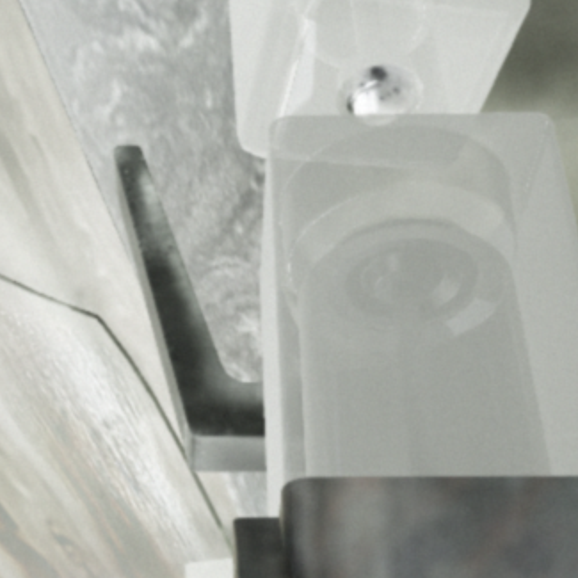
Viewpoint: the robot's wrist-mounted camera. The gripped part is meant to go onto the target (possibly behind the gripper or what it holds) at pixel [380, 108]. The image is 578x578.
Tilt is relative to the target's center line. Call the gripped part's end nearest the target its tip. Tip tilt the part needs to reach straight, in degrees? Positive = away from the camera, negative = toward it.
-2°
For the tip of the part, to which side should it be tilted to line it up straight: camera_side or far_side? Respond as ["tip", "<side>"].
["tip", "camera_side"]
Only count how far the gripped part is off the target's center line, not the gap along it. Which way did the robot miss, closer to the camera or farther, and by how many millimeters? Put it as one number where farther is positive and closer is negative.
+2.3 mm
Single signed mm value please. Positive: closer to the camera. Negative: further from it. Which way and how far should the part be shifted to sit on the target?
2.3
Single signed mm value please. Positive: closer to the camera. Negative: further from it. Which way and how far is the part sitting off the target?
-2.3
